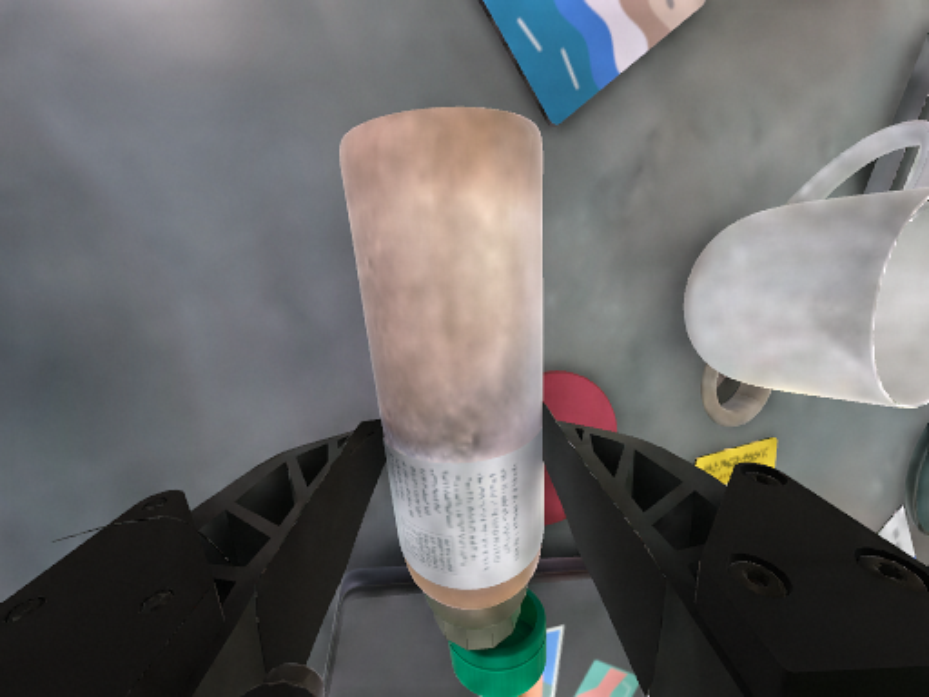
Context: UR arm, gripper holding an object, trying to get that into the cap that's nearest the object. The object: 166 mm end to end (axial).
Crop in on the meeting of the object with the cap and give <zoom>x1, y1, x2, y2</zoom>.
<zoom>250, 187, 760, 697</zoom>
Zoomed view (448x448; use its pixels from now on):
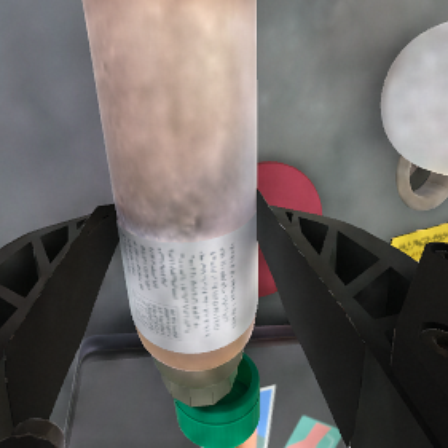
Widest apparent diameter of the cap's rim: 73 px
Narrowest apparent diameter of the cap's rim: 58 px

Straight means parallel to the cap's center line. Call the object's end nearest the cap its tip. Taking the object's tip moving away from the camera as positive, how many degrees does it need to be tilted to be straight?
-14°

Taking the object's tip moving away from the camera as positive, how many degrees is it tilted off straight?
14°
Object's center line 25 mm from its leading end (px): [195, 322]
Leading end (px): [198, 365]
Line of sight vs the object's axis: 37 degrees
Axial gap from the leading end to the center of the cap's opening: 7 mm

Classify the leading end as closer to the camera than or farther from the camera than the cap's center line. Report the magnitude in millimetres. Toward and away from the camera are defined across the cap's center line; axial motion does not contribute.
2 mm closer

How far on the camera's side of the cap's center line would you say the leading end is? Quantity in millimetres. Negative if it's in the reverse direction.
2
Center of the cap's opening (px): [215, 373]
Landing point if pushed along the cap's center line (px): [200, 378]
